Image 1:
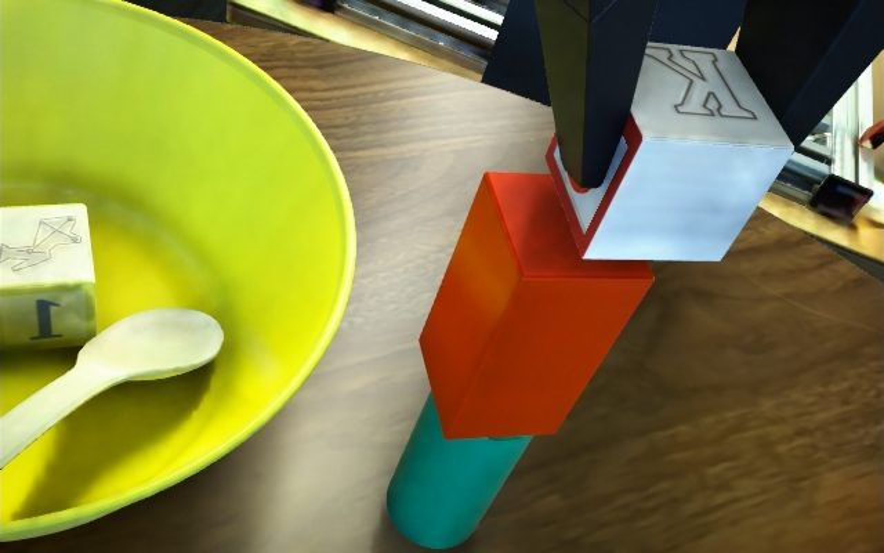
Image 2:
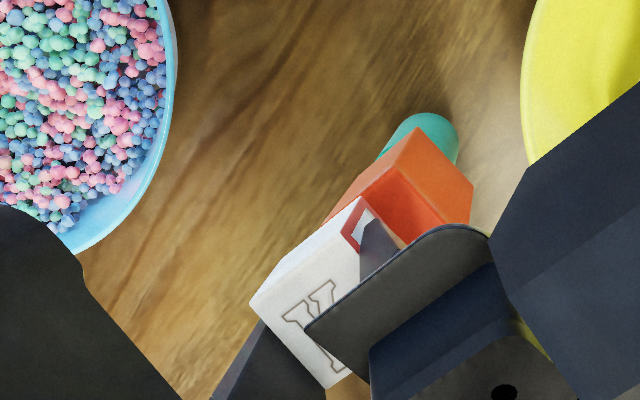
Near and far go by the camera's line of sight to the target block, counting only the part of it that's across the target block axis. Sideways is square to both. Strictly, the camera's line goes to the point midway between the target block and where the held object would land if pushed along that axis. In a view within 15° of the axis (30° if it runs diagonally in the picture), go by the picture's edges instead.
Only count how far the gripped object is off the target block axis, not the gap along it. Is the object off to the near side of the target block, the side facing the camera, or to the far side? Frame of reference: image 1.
far

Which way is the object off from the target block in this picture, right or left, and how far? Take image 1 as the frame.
Right, 9.2 mm

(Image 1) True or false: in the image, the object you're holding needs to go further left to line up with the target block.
True

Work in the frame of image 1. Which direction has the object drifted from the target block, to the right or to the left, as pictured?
It has drifted to the right.
